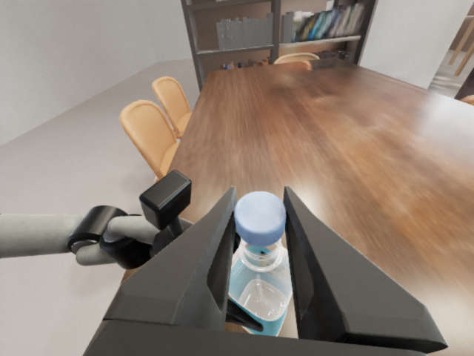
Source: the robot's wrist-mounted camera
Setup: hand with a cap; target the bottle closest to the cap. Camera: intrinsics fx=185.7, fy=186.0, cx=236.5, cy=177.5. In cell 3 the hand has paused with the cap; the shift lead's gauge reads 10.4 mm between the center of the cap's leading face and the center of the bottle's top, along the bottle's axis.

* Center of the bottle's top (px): [260, 236]
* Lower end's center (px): [260, 224]
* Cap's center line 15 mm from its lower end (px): [259, 210]
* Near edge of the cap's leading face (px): [260, 247]
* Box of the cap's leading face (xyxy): [236, 204, 284, 247]
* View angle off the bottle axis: 32°
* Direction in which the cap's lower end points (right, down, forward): [0.10, 0.70, 0.71]
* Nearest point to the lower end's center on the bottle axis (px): [260, 227]
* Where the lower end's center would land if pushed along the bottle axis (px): [260, 233]
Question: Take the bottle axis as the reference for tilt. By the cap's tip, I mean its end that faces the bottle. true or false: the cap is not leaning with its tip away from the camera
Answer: false
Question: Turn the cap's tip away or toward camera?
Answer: toward
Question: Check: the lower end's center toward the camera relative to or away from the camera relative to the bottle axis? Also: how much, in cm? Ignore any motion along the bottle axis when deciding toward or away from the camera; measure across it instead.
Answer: Away, 0.23 cm
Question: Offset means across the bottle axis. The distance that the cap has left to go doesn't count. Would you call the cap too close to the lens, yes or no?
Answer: No
